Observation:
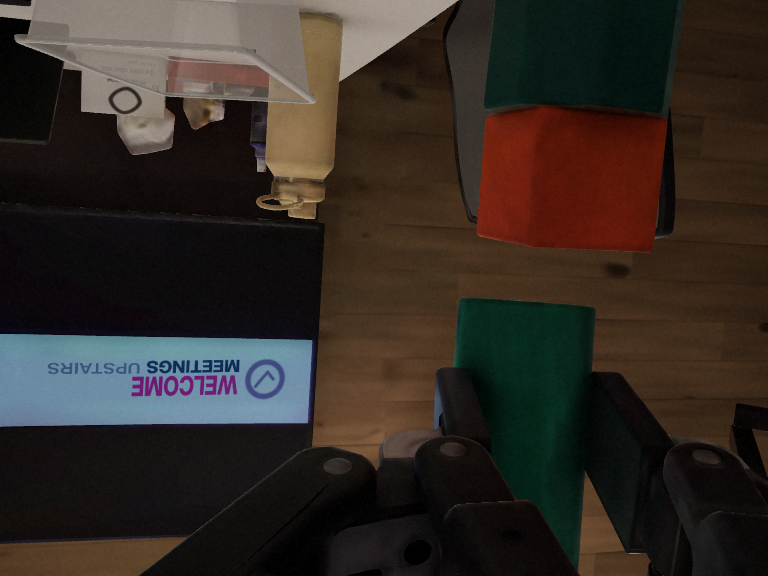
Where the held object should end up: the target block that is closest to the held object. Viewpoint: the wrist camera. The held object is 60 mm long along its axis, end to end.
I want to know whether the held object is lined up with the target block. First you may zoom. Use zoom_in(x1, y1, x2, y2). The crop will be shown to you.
zoom_in(360, 206, 730, 576)
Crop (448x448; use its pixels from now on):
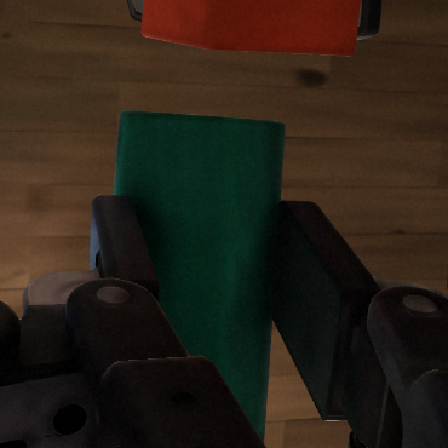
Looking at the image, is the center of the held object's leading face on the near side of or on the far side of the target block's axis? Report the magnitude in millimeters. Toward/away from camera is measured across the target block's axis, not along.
Hard to tell from this view: somewhere between 13 mm to the near side and 5 mm to the far side. I'd look again from closer, or from another side.
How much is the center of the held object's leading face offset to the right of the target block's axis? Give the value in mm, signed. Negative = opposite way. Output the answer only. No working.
-6
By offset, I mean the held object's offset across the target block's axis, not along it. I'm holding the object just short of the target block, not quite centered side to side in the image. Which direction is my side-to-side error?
Leftward.
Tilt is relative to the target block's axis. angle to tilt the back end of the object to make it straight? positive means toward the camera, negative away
-7°
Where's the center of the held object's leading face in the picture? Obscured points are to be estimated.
[201, 114]
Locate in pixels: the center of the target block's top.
[241, 46]
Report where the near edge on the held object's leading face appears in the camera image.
[199, 114]
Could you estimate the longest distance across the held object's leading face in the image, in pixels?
167 px
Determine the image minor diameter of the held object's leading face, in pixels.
3 px
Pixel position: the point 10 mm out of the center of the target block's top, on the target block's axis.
[236, 99]
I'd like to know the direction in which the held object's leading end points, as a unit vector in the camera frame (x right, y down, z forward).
[0.07, -1.00, 0.00]
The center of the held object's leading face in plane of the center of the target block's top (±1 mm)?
No
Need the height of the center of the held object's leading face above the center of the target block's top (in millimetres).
13 mm
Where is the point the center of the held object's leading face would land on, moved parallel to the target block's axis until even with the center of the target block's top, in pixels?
[207, 45]
